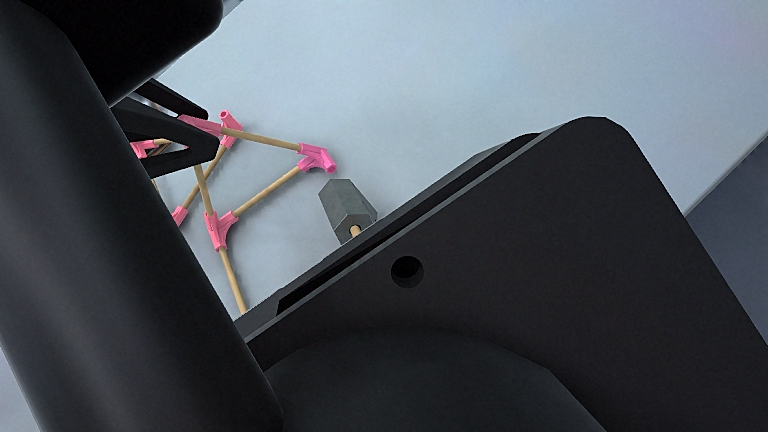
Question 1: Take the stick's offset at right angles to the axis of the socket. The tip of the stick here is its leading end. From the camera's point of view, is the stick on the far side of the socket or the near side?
The near side

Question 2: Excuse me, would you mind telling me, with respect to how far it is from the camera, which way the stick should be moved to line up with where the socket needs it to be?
Farther from the camera
